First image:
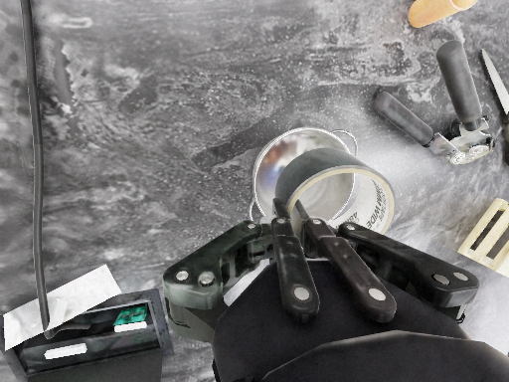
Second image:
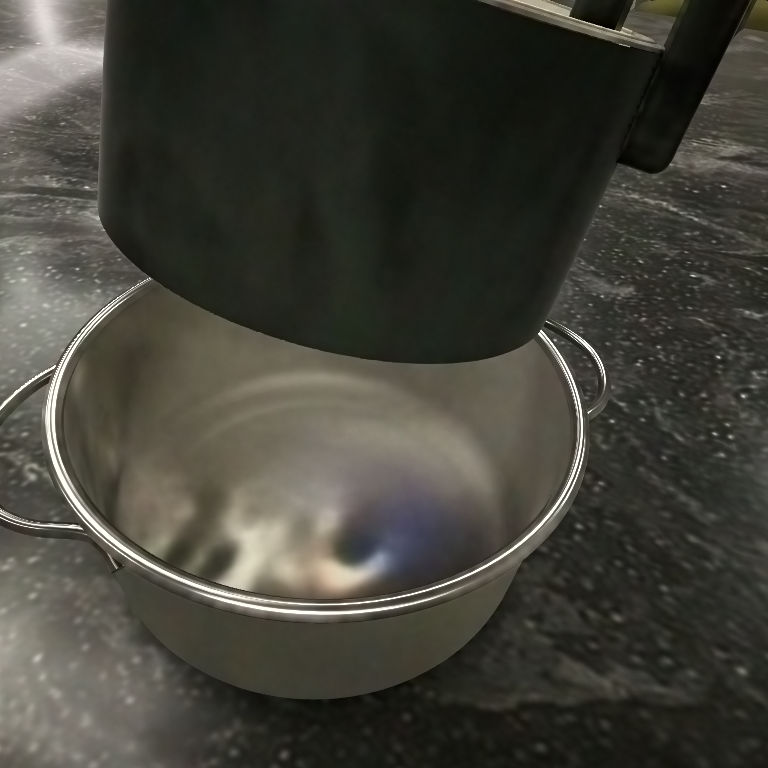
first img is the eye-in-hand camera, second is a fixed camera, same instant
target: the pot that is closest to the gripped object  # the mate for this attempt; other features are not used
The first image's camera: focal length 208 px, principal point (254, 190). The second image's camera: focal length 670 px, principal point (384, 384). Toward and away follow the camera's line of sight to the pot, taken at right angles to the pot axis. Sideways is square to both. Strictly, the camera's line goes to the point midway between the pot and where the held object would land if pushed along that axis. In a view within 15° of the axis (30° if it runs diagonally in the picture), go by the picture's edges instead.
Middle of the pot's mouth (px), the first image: (306, 183)
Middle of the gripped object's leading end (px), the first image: (319, 191)
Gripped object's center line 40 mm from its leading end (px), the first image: (334, 213)
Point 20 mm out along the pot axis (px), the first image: (313, 187)
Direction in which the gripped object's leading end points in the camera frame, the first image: [-0.02, -0.44, 0.90]
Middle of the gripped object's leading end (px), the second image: (337, 236)
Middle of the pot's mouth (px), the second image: (327, 373)
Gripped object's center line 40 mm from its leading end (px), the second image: (393, 16)
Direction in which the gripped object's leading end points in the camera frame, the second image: [-0.27, 0.80, 0.54]
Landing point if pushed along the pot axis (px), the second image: (330, 374)
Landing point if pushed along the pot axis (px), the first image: (305, 183)
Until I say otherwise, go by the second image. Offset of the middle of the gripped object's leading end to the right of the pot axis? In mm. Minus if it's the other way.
0.7
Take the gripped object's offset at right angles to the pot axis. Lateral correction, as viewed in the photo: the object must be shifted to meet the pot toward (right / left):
Left
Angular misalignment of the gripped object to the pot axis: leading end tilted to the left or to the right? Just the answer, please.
Left
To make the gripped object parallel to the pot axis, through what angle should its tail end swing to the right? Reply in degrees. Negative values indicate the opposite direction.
-11
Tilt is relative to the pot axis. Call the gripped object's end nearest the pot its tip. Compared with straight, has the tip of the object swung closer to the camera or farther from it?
closer
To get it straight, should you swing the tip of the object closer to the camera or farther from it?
farther
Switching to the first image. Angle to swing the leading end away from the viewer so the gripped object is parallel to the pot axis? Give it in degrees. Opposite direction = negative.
-1
